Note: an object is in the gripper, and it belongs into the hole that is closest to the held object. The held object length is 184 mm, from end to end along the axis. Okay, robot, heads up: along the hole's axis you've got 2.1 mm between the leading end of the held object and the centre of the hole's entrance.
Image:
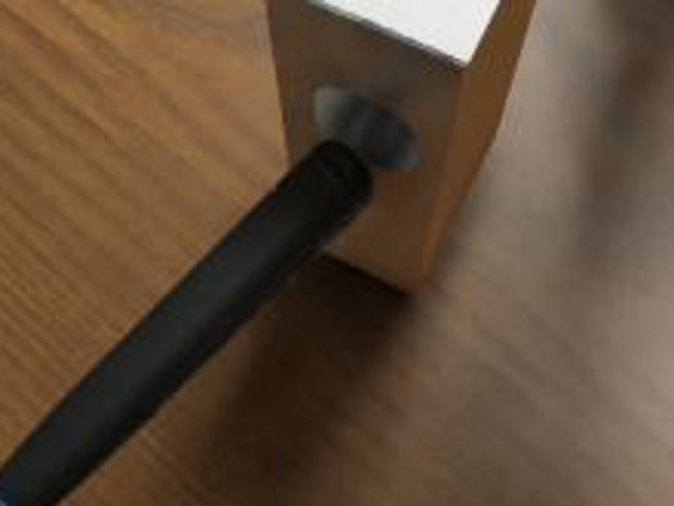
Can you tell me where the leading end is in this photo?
(359, 159)
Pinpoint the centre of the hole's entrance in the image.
(364, 131)
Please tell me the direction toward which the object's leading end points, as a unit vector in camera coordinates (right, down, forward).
[0.71, -0.70, -0.05]
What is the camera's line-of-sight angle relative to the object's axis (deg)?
81.2°
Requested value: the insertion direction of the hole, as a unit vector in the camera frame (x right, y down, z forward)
[0.49, -0.85, 0.20]
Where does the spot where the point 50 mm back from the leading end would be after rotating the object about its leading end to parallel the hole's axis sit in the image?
(208, 426)
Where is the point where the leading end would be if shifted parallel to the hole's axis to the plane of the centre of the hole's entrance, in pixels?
(365, 148)
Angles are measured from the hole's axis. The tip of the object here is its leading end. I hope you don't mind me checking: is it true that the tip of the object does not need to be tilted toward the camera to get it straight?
Yes
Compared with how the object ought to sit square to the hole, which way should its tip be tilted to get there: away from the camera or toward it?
Away from the camera
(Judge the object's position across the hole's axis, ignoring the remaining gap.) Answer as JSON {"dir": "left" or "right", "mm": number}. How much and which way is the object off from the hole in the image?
{"dir": "right", "mm": 1.4}
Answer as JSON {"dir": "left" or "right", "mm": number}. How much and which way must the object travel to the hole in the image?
{"dir": "left", "mm": 1.4}
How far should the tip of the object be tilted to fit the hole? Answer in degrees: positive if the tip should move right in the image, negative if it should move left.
-15.8°
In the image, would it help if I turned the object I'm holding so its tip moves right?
No
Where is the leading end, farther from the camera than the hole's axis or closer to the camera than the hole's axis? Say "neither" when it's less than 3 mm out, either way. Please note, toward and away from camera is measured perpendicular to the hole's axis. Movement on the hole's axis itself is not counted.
Farther
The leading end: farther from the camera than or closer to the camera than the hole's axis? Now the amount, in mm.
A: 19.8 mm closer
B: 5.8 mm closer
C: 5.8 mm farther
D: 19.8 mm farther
C
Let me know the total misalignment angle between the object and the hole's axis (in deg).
20.7°
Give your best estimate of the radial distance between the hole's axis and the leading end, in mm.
6.0 mm
